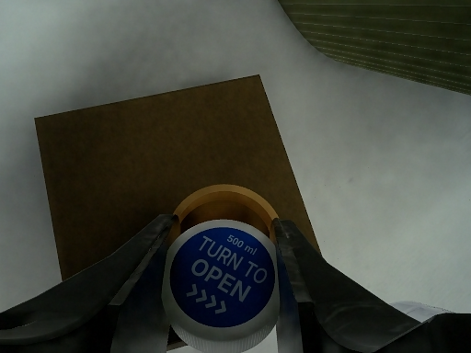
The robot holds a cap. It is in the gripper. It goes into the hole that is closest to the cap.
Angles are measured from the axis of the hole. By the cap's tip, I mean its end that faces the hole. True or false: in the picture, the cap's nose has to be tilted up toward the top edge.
True
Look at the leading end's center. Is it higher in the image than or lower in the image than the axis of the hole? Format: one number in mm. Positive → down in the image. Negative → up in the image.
20
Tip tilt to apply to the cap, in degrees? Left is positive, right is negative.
+5.4°
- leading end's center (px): (223, 294)
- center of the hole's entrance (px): (226, 240)
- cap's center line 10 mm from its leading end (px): (222, 281)
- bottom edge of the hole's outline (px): (225, 293)
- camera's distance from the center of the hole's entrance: 16.2 cm
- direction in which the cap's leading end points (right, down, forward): [0.00, 0.51, 0.86]
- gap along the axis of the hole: 19 mm
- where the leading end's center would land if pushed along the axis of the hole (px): (218, 305)
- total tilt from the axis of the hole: 10.9°
